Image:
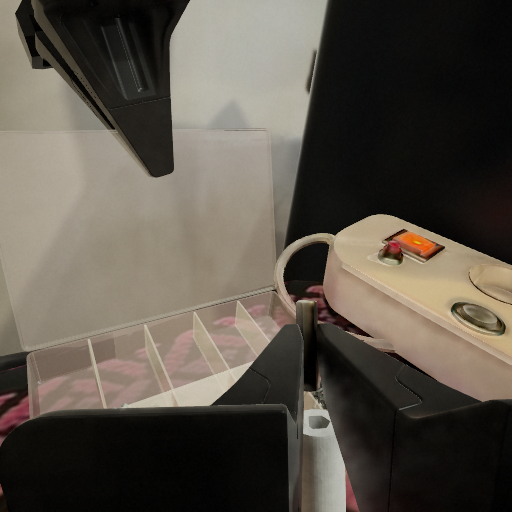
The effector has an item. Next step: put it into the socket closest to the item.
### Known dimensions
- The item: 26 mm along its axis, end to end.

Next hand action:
Tilt the item's tail end 5° closer to the camera, pivoting on its leading end. Shift the item 2.0 mm right and 1.7 mm farther from the camera. Then slide it straight in.

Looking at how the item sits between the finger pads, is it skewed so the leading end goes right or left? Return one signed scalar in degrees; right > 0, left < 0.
0

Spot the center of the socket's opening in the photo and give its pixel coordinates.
(317, 422)

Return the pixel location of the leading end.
(309, 388)

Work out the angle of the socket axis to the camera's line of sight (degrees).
61

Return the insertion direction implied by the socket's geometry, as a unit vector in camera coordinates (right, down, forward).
[0.04, 1.00, 0.09]

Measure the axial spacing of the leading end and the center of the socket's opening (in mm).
11.2

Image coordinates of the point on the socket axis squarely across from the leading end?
(316, 386)

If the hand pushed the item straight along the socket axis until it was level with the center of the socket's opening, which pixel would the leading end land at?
(310, 424)
